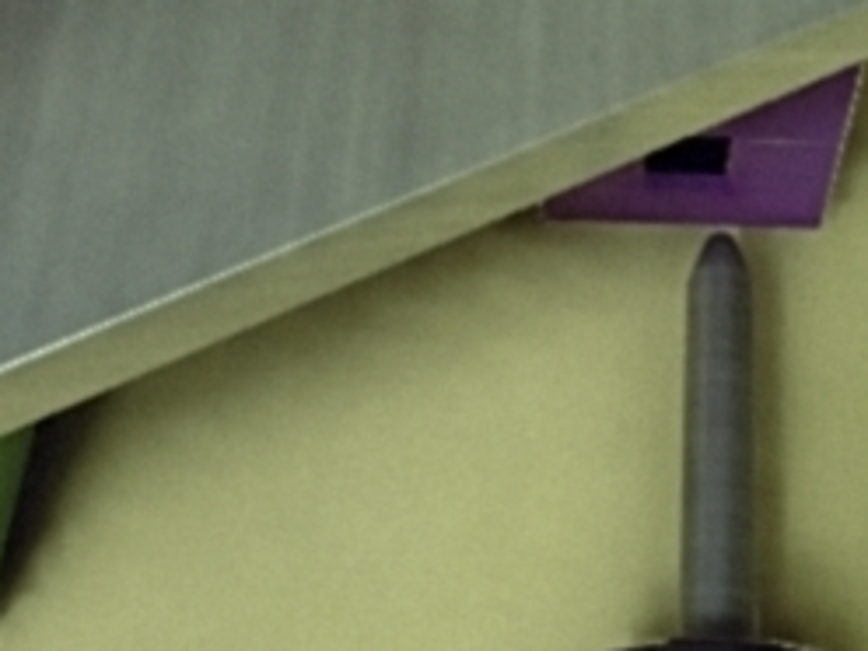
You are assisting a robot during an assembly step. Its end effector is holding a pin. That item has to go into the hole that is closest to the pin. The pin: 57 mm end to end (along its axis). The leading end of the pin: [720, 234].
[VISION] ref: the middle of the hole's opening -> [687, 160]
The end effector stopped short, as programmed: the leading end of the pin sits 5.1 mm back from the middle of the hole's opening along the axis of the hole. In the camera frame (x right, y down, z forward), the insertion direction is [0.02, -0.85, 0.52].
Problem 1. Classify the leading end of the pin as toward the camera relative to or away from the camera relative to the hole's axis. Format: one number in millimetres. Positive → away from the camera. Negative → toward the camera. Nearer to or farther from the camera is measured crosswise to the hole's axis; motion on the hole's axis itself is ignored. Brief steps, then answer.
Leading end at [720, 234], hole at [687, 160]
Gap along the axis ≈ 5.1 mm
Pushed straight in, it lands at [721, 173]
Its miss has a component of 11.9 px away from the camera
Scale that way ≈ 6.76 px/mm
Offset = 11.9 / 6.76 = 1.8 mm
Final answer: +1.8
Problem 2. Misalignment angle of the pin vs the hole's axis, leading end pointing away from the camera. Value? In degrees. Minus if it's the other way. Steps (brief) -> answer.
If it were straight, the pin would be seen about 63° from end-on
It's seen about 65° from end-on
Its rear end leans 65 - 63 = 2° away from the camera, so its leading end points toward the camera
Final answer: -2
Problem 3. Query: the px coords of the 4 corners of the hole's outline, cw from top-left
[645, 137], [731, 139], [728, 183], [645, 180]
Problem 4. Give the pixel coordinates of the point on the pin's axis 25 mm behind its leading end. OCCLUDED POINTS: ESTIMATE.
[717, 589]
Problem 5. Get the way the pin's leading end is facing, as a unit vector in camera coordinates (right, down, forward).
[0.01, -0.87, 0.49]
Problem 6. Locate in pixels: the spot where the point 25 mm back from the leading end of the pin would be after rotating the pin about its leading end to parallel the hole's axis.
[716, 586]
